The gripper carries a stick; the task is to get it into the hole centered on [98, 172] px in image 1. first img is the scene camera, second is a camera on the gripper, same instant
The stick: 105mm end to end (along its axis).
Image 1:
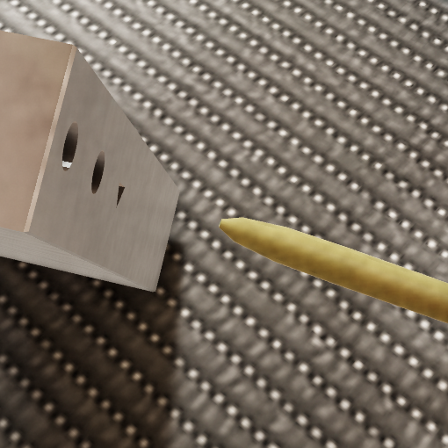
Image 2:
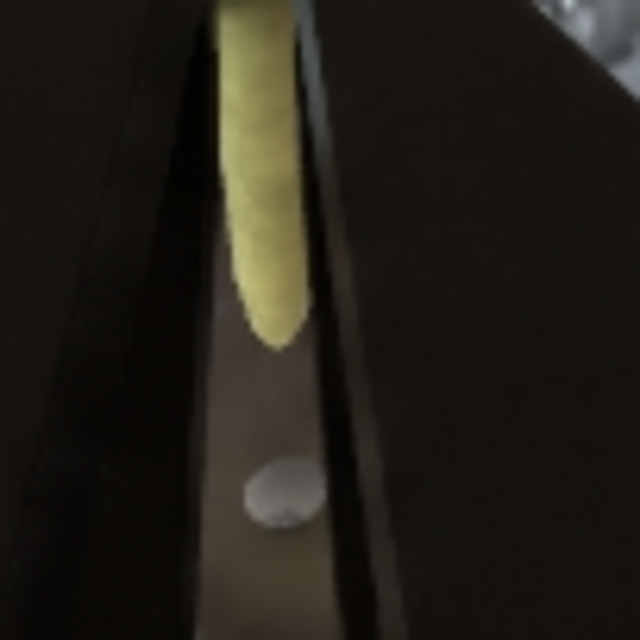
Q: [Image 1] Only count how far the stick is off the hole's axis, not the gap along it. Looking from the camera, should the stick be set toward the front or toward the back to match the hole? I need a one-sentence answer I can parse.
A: It should be set toward the front.
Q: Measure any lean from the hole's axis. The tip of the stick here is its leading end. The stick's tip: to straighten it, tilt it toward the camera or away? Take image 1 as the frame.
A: Away, by 14°.
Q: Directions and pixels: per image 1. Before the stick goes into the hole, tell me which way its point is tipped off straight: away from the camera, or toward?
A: Toward
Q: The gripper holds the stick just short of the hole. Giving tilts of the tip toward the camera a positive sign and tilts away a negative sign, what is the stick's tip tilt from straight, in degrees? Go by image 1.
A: +14°
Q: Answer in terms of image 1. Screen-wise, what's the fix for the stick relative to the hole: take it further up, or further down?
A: Take it further up on the screen.
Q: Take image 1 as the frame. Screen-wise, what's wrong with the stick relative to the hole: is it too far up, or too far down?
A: It's too far down on the screen.
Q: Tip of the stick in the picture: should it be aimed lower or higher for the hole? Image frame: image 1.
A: lower
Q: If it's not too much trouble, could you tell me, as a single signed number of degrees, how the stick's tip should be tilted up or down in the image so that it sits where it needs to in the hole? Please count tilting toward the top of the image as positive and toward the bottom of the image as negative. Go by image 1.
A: -7°
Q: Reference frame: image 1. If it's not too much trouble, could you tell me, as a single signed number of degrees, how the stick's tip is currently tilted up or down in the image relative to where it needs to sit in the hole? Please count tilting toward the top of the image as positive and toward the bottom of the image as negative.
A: +7°
